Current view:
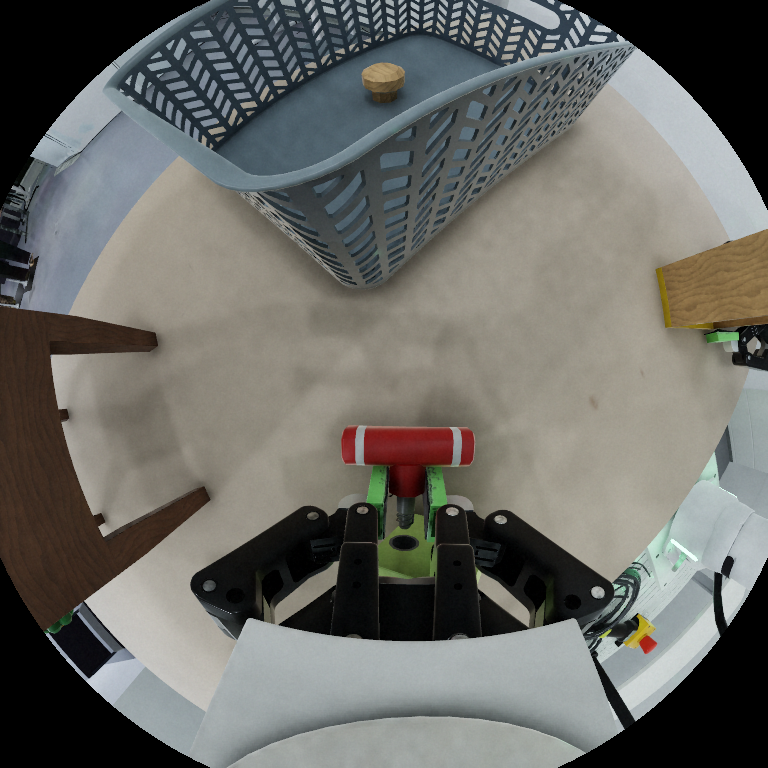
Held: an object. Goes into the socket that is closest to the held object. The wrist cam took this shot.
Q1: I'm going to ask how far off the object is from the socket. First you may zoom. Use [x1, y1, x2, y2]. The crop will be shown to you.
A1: [350, 440, 460, 550]
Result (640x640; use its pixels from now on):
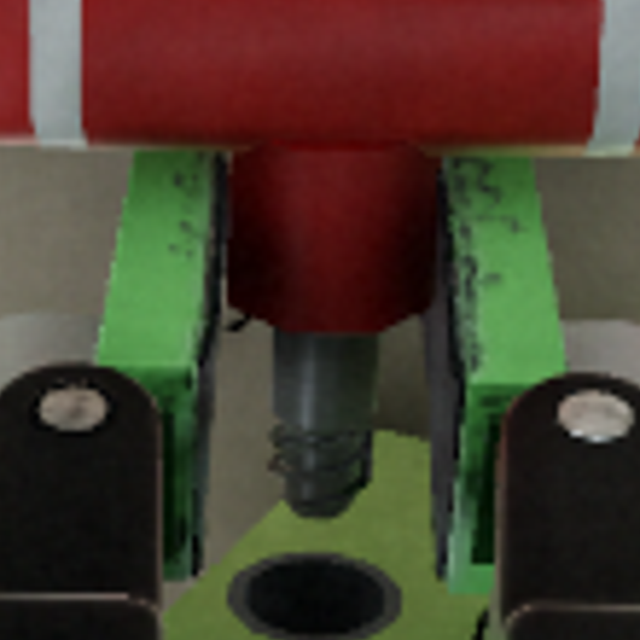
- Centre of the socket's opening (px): (314, 597)
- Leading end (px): (318, 508)
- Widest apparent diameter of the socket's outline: 142 px
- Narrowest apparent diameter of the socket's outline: 76 px
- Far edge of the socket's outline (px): (317, 559)
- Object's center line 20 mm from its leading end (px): (327, 322)
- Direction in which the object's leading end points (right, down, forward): [-0.01, 1.00, 0.06]
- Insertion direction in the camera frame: [-0.03, 1.00, 0.05]
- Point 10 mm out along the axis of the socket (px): (320, 511)
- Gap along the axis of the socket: 9 mm
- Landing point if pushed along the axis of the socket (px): (313, 586)
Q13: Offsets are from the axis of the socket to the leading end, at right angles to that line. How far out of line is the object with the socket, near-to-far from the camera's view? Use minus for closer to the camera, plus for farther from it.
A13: +2 mm
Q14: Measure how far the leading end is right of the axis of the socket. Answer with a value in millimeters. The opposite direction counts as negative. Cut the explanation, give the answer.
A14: 0
